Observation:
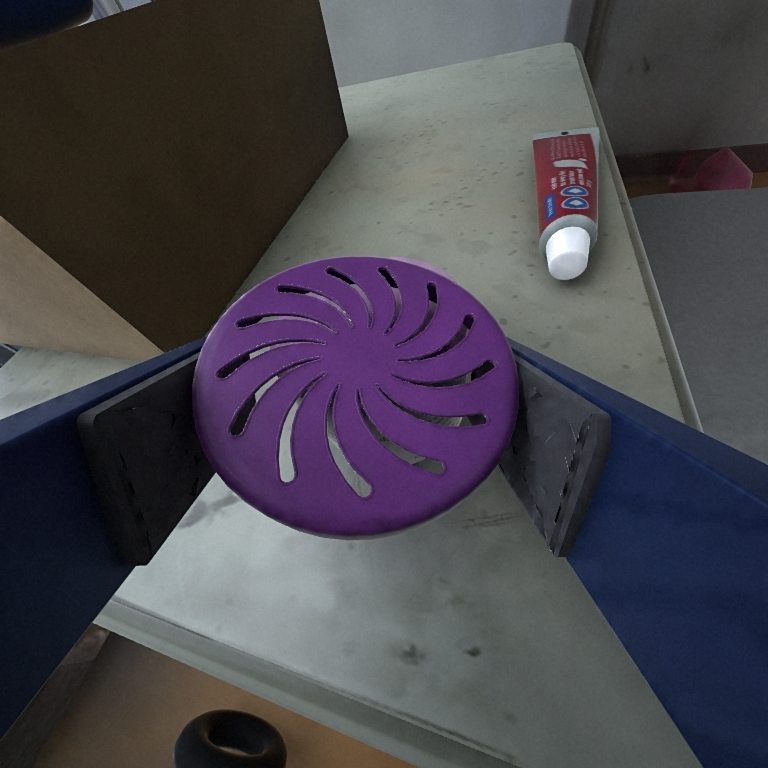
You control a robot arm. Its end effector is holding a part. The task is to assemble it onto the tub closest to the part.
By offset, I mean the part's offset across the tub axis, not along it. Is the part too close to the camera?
Yes.

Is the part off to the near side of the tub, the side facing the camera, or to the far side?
near

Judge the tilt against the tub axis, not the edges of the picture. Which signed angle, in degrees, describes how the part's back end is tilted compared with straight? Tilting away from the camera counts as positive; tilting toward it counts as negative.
-7°

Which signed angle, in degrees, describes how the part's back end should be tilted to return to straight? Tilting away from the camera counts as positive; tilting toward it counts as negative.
+7°

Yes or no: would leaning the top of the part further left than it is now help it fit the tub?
yes

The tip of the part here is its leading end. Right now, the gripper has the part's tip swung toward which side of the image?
Left

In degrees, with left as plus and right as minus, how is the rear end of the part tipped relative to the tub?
-12°
